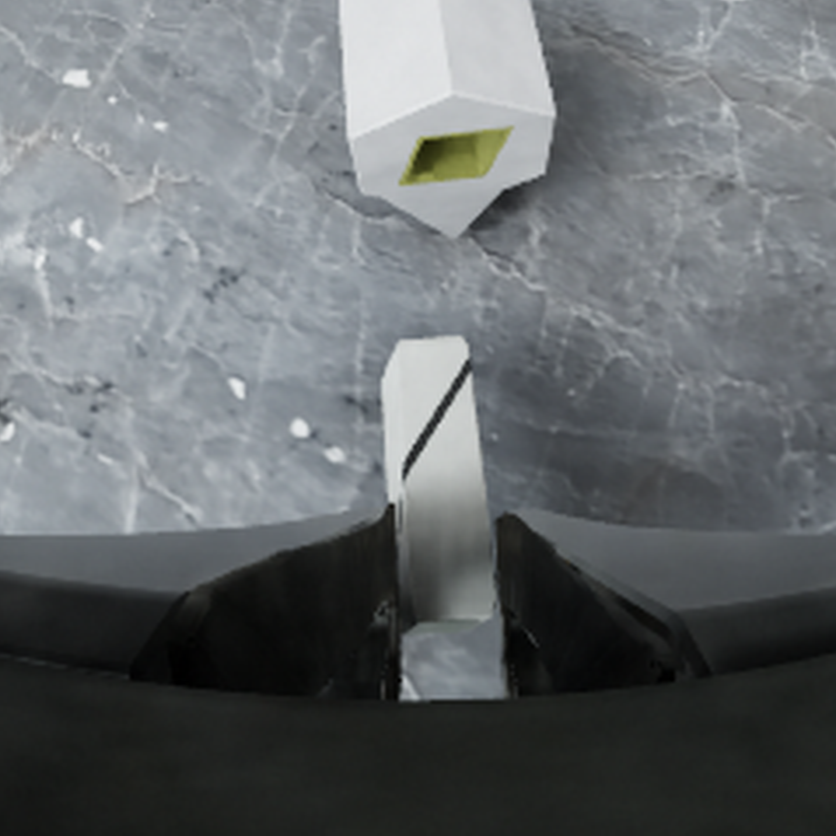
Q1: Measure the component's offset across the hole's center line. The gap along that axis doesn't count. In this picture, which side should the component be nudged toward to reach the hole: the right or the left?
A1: It should be nudged toward the right.
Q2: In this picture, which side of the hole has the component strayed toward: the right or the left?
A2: It has strayed toward the left.
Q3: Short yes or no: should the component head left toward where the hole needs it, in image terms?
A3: No
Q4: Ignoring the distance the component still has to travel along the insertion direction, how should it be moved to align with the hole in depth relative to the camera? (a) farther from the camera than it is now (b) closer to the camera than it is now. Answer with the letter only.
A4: b
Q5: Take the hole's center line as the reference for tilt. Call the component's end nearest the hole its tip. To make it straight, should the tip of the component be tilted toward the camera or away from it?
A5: The tip should be tilted 13° toward the camera.
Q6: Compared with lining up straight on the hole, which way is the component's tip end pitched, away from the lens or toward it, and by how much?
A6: Away from the lens, 13°
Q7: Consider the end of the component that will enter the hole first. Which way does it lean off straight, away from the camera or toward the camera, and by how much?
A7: Away from the camera, 13°
